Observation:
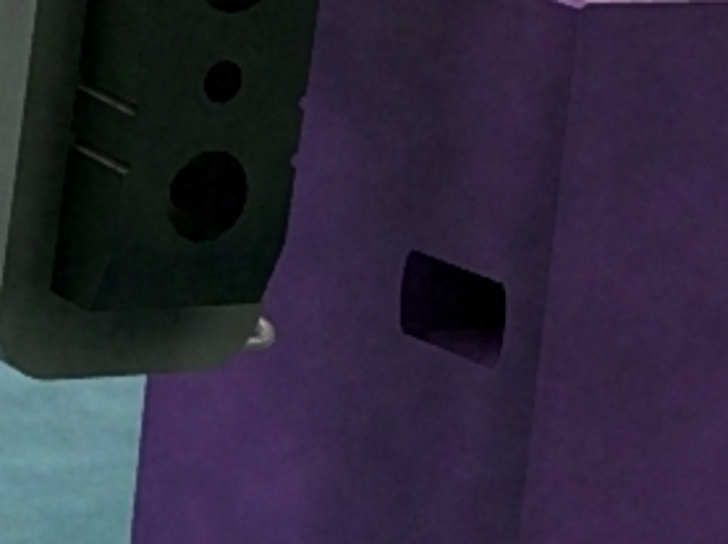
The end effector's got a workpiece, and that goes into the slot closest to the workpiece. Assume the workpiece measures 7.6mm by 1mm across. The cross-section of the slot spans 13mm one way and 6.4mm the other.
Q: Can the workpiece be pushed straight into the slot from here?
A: Not yet. Twist the workpiece 8.1° counterclockwise, as seen from its rear end. Then guide it straight in.
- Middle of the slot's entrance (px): (452, 308)
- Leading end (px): (266, 325)
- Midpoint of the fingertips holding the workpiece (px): (62, 228)
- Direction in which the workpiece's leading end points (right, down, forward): [0.84, -0.07, 0.54]
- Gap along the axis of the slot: 16.2 mm
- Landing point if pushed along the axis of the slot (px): (446, 315)
